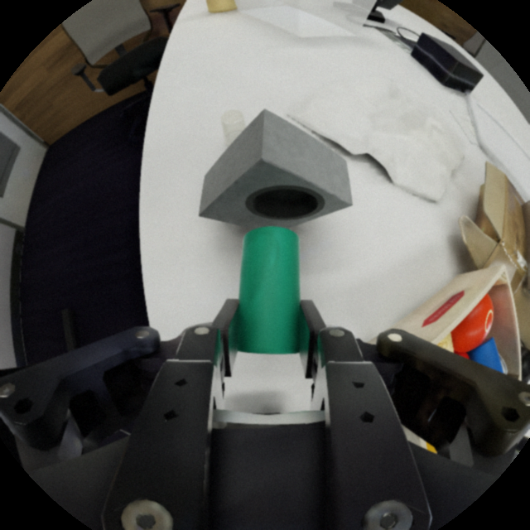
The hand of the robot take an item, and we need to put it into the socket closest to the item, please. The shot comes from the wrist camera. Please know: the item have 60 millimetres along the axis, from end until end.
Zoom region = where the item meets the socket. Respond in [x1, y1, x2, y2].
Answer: [150, 150, 400, 400]
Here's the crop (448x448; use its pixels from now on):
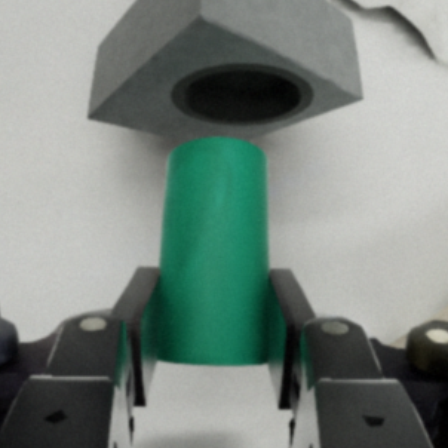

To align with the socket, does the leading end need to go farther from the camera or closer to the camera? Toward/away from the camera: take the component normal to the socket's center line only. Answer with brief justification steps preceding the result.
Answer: Leading end at (217, 160), socket at (241, 99)
Gap along the axis ≈ 18.5 mm
Pushed straight in, it lands at (218, 106)
Its miss has a component of 7.2 px farther from the camera
Scale that way ≈ 1.32 px/mm
Offset = 7.2 / 1.32 = 5.5 mm
Answer: closer

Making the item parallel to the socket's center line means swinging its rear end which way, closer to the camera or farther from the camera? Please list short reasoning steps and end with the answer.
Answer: If it were straight, the item would be seen about 73° from end-on
It's seen about 63° from end-on
Its rear end leans 73 - 63 = 10° closer to the camera, so its leading end points farther from the camera
Answer: farther

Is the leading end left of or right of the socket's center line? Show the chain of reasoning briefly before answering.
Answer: Leading end at (217, 160), socket at (241, 99)
Gap along the axis ≈ 18.5 mm
Pushed straight in, it lands at (218, 106)
Its miss has a component of 22.9 px left
Scale that way ≈ 3.16 px/mm
Offset = 22.9 / 3.16 = 7.2 mm
Answer: left

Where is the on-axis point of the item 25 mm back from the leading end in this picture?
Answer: (215, 238)

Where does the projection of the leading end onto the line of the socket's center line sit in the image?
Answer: (241, 155)
